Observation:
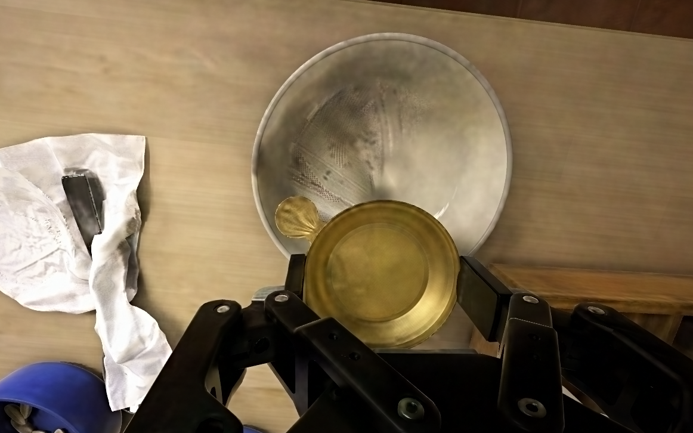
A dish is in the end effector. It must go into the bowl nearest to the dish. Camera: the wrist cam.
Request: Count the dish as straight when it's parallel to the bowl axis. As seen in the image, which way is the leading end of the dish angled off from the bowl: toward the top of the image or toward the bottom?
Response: bottom
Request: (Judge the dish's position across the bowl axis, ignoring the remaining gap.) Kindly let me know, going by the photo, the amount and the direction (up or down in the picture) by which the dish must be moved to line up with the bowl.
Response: Up, 43.1 mm
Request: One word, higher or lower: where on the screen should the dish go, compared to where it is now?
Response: higher
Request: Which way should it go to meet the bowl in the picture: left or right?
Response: Right
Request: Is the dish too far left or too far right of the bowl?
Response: left
